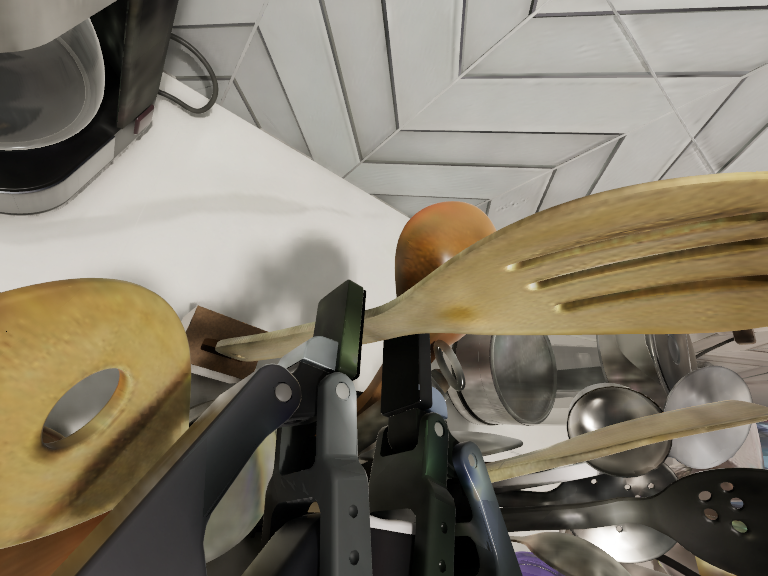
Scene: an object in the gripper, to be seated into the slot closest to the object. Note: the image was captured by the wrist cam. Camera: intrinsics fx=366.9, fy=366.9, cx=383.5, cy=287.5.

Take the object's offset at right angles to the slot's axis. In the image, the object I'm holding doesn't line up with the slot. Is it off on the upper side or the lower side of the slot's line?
lower
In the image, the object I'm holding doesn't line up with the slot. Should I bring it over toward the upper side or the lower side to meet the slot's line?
upper
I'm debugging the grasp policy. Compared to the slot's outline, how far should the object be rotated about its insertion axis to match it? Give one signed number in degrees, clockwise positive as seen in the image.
-3°
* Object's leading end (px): (228, 352)
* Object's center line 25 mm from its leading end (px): (240, 349)
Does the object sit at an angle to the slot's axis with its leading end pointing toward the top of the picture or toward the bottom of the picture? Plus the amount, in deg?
Up, 2°
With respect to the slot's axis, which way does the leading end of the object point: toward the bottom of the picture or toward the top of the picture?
Up
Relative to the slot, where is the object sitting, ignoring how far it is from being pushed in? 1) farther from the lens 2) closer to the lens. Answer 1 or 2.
1
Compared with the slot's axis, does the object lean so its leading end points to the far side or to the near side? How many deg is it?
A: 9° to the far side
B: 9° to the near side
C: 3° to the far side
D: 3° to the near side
D
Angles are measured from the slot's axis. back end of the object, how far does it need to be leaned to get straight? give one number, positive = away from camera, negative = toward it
-3°
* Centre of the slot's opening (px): (224, 349)
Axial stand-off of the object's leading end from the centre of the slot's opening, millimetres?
Unclear at this size: about 0 to 17 mm. A closer look would settle it.
